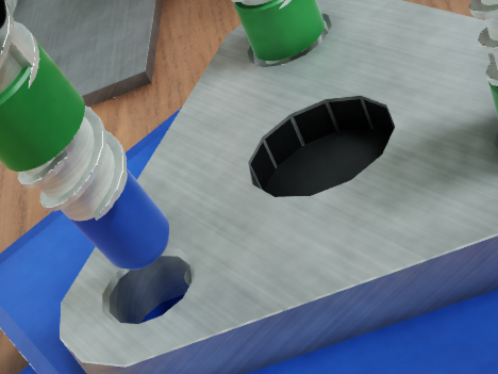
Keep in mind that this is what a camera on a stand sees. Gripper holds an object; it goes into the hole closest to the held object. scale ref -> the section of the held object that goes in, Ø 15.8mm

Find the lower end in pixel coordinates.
[144, 246]
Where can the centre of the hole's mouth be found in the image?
[147, 285]
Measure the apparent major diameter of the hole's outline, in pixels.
97 px
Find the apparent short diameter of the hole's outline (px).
59 px
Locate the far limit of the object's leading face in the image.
[133, 229]
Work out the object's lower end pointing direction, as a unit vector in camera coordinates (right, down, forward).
[0.54, 0.50, 0.68]
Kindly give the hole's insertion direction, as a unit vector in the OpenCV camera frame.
[0.46, 0.63, 0.63]
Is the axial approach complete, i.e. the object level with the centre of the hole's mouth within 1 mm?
No
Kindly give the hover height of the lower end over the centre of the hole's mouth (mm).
10.0 mm
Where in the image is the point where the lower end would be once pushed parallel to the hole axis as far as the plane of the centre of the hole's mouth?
[163, 277]
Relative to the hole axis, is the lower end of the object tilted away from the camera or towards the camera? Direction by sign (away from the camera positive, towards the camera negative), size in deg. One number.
5
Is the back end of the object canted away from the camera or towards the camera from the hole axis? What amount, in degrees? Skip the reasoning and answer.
Towards, 5°
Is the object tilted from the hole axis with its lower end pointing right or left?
Right
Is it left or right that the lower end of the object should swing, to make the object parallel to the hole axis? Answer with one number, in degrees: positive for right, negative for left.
-8
